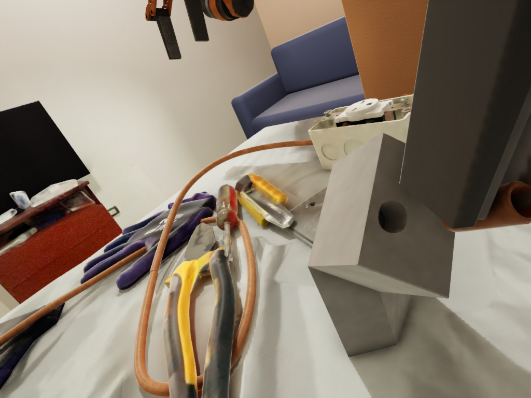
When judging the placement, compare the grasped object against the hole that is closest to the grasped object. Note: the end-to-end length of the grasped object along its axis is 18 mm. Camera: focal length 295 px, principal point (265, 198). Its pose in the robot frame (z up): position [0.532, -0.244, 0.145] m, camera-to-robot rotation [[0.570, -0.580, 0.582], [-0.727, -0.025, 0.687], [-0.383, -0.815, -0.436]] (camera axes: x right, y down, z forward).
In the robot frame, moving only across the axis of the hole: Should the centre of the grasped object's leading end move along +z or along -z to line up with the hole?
+z

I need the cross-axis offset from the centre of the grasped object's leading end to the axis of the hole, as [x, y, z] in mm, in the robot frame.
[3.0, 0.3, 2.1]

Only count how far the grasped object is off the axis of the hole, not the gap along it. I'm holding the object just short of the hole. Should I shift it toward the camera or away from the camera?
I should shift it away from the camera.

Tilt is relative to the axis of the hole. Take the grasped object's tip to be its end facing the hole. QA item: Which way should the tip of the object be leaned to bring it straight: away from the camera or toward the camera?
The tip should be leaned 7° toward the camera.

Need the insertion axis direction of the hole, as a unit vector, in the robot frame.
[0.25, 0.84, -0.48]

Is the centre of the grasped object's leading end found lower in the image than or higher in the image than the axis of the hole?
Lower
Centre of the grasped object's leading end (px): (452, 215)
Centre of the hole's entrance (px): (392, 216)
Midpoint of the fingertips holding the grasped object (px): (472, 187)
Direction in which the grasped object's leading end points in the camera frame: [-0.17, 0.21, 0.96]
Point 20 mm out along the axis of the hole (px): (445, 203)
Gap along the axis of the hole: 22.0 mm
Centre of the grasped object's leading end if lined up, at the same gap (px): (452, 201)
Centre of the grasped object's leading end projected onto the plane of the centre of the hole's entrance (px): (391, 227)
